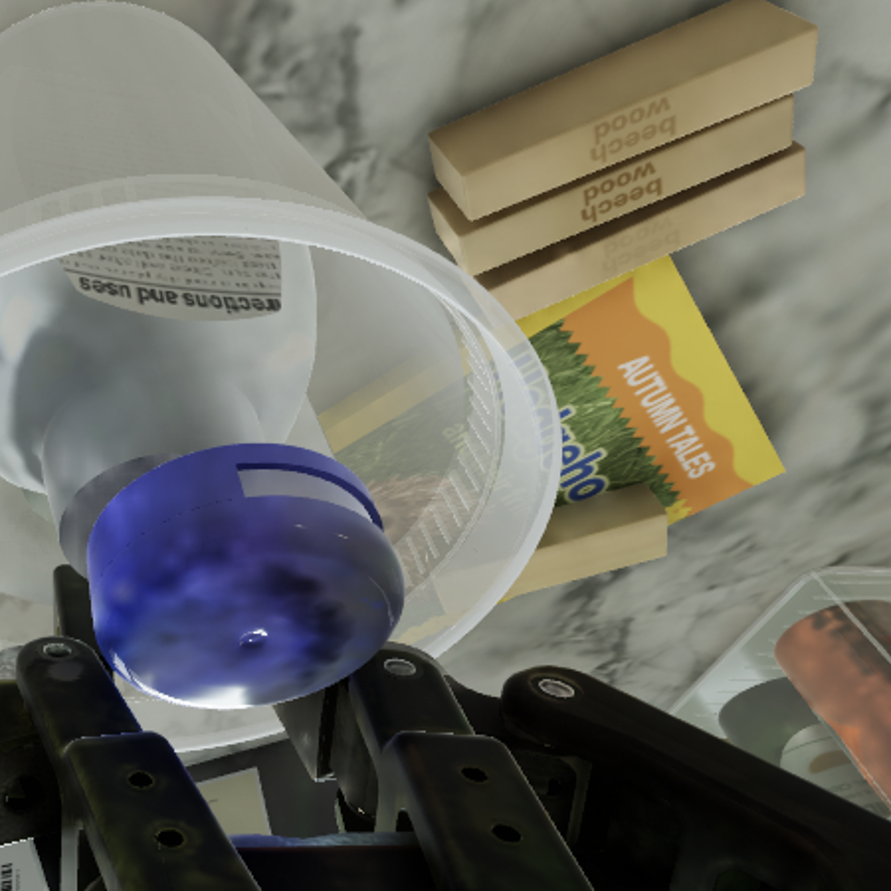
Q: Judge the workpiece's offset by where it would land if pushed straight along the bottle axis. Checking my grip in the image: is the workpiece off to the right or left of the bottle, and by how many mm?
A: Right, 8 mm
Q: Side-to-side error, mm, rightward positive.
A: 8 mm
